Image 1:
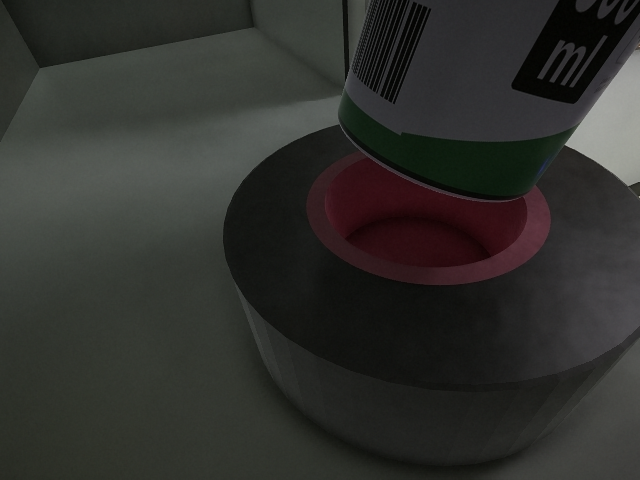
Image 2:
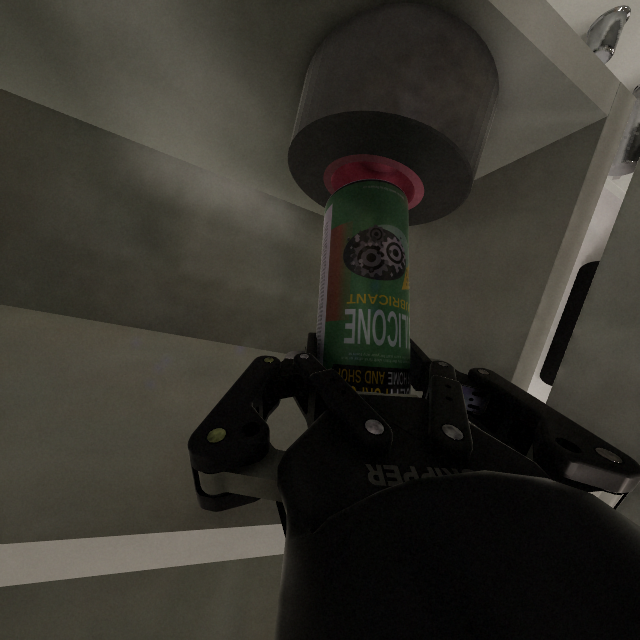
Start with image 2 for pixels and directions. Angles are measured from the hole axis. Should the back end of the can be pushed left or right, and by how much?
Left, 12°
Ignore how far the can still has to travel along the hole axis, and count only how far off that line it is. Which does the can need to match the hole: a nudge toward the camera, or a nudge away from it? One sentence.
It needs a nudge away from the camera.
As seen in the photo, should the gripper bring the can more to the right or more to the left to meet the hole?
It should bring it more to the right.
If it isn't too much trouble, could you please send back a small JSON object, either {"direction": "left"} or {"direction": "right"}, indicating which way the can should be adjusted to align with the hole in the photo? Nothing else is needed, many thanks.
{"direction": "right"}
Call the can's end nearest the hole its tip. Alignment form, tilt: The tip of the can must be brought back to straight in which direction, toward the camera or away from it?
The tip must be brought back 15° toward the camera.
